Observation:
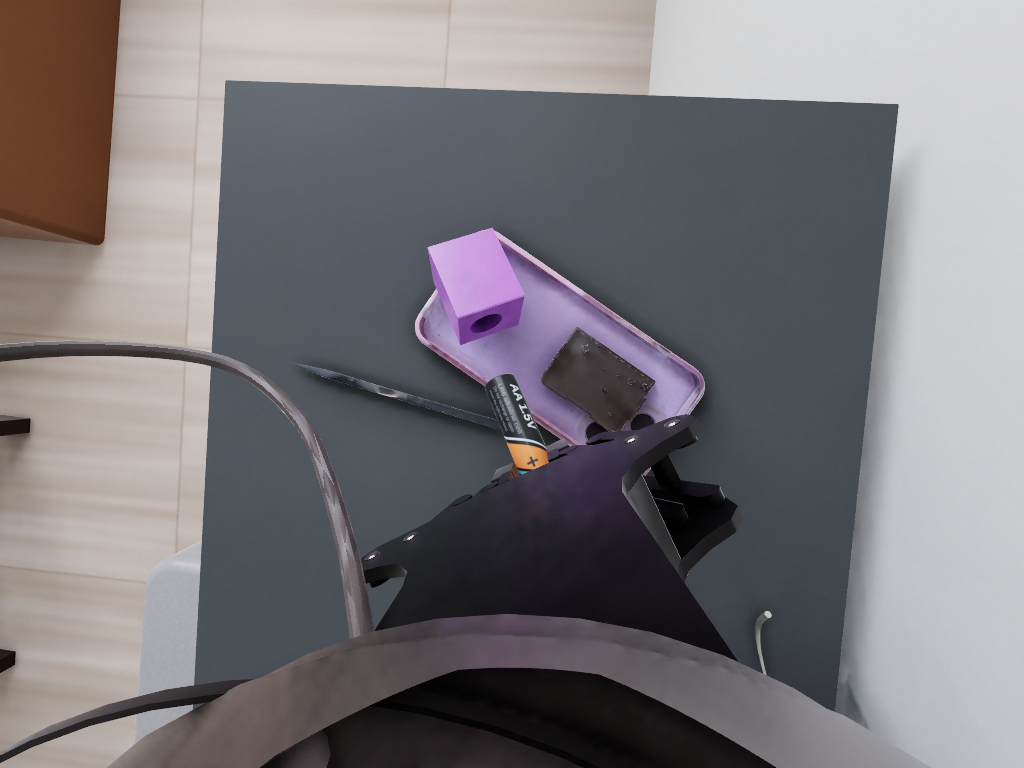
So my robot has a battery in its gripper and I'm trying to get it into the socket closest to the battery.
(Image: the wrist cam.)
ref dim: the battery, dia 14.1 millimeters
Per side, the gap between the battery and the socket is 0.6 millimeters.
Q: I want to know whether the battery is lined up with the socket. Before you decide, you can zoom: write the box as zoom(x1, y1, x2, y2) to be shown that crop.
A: zoom(360, 280, 630, 550)
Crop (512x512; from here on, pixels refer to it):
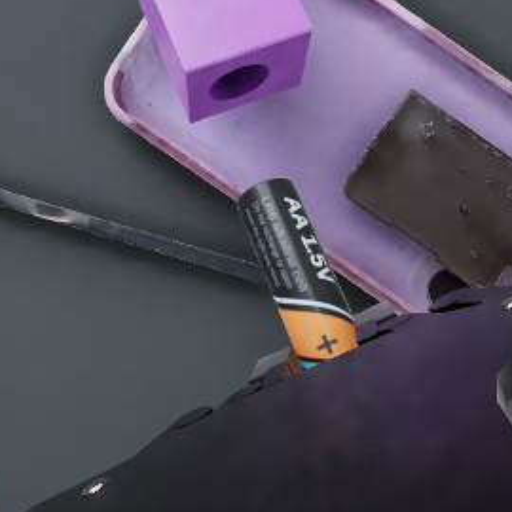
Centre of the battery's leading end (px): [264, 193]
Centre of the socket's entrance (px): [239, 82]
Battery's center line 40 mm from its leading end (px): [332, 353]
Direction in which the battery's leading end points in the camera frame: [-0.37, -0.83, 0.42]
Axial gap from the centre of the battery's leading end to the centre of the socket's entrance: 25.5 mm
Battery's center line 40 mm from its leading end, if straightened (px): [336, 356]
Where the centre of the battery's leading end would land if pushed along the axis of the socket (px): [223, 98]
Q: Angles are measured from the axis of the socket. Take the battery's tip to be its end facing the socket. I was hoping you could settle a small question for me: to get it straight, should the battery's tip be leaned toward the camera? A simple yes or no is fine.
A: Yes
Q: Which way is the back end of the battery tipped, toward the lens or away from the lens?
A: Toward the lens
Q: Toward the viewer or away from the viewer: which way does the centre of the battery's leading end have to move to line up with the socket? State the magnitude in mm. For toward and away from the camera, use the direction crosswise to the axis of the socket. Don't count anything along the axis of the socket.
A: Toward, 4.4 mm
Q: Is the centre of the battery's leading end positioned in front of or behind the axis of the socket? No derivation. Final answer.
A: Behind
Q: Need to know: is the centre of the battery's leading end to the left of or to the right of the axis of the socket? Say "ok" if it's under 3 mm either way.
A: Left
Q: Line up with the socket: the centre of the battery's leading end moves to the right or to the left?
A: Right
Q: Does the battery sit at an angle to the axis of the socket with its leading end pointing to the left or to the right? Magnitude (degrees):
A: Right, 0.4°
